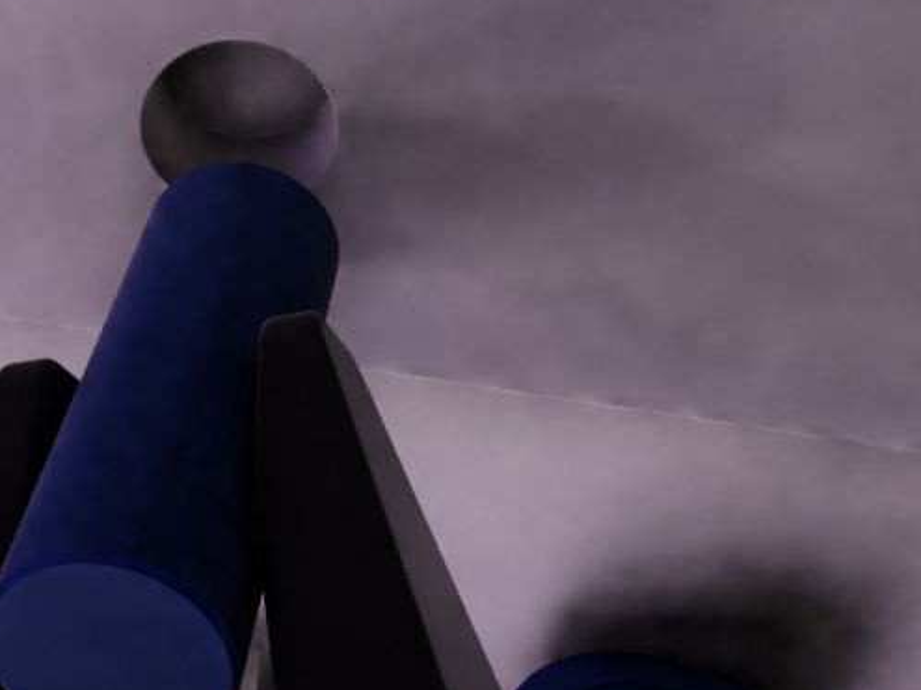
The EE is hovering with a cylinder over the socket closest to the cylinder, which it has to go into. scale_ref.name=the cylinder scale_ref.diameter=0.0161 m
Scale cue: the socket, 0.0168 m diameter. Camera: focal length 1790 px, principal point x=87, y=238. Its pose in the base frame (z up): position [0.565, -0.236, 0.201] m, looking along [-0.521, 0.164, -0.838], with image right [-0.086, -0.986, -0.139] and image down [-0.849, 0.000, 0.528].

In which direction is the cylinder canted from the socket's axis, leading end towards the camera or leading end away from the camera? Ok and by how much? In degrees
0 degrees
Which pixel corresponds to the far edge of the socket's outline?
x=227, y=212
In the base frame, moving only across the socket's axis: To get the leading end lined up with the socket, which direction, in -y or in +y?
+y
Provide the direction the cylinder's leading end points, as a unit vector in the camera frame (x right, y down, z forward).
[0.24, -0.51, 0.83]
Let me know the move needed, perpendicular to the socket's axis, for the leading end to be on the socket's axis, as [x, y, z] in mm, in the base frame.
[5.1, 0.9, 0.0]
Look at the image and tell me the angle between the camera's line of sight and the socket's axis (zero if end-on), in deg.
29
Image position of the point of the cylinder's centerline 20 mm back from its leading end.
x=198, y=382
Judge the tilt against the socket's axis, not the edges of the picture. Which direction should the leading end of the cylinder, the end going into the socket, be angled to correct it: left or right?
left
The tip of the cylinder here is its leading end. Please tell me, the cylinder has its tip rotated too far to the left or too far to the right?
Too far to the right.
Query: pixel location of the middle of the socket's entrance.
x=238, y=129
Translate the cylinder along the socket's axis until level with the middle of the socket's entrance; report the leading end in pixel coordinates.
x=250, y=180
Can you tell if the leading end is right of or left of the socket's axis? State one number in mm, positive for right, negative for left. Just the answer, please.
1.7
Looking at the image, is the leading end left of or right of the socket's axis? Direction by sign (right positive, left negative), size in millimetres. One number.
1.7
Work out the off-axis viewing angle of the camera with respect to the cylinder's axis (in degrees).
32
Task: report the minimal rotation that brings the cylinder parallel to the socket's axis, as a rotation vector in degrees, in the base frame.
[6, -1, 0]
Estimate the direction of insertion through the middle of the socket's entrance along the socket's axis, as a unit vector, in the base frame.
[0.00, 0.00, -1.00]
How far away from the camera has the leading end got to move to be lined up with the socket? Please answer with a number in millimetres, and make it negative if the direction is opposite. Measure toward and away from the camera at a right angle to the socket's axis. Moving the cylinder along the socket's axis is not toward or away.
-4.9
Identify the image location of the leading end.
x=242, y=244
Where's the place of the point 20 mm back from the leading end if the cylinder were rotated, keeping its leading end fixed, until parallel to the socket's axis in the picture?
x=224, y=388
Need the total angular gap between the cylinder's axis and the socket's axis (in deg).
6
